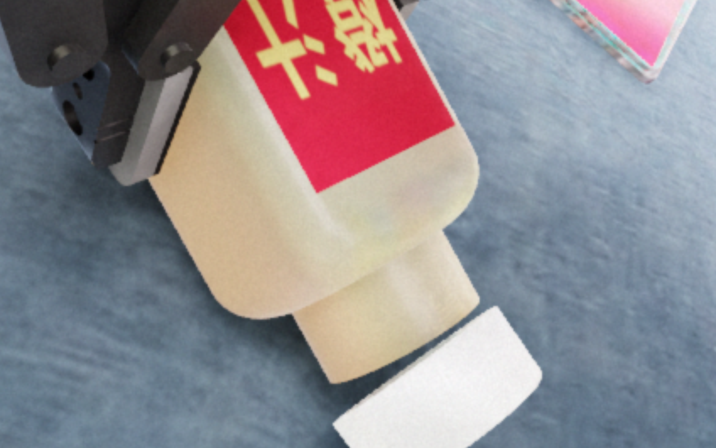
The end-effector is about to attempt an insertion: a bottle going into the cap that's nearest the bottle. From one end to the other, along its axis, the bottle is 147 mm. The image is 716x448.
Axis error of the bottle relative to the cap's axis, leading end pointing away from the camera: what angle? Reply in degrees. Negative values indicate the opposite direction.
10.0
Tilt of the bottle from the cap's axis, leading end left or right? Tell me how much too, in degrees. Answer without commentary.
6.6° left
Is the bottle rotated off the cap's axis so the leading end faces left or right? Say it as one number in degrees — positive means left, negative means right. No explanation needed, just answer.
6.6
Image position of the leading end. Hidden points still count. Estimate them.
(403, 338)
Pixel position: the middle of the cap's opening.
(414, 364)
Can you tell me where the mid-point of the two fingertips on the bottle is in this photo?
(226, 94)
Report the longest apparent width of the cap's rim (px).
181
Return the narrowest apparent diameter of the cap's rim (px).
5
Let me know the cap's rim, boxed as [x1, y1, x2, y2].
[341, 311, 487, 417]
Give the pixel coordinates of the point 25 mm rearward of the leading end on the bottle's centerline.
(344, 232)
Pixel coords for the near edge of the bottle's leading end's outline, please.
(411, 351)
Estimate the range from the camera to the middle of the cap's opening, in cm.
14.9 cm
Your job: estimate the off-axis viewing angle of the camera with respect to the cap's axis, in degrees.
88.7
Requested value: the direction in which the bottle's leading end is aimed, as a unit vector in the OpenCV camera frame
[0.48, 0.87, 0.04]
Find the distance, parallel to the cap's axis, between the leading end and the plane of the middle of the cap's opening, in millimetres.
5 mm
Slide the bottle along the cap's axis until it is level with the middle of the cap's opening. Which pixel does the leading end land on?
(419, 359)
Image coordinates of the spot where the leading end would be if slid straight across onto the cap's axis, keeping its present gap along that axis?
(398, 342)
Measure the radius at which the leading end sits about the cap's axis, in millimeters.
6
